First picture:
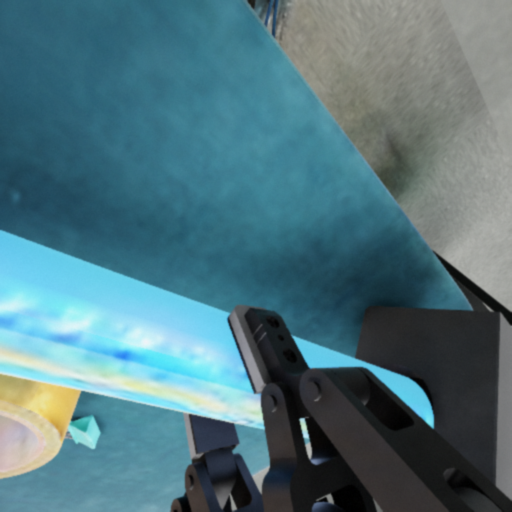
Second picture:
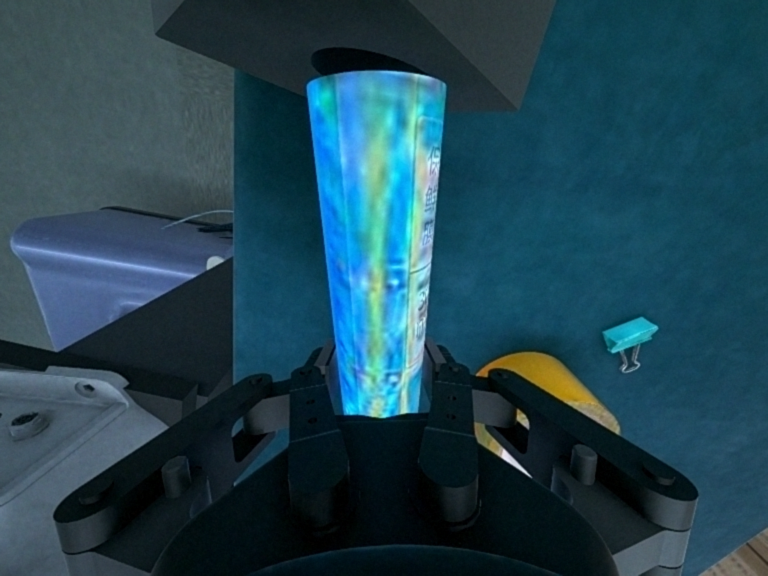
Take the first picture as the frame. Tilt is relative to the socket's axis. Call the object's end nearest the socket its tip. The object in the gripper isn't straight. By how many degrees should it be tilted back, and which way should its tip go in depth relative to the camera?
10°, tip away from the camera

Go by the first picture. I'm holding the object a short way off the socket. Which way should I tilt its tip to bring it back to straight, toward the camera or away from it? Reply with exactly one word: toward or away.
away

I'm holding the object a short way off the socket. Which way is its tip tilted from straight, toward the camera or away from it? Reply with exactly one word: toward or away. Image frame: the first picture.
toward

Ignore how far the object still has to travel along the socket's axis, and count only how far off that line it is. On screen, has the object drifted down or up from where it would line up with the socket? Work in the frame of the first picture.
Down

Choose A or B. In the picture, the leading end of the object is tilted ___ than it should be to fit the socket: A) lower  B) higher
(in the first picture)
B

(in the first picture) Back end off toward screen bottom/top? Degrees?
Toward screen bottom, 6°

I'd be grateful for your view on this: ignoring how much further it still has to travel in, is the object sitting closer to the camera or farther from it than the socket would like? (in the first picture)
closer

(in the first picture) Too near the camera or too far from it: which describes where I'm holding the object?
Too near the camera.

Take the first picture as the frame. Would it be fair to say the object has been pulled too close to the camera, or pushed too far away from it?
pulled
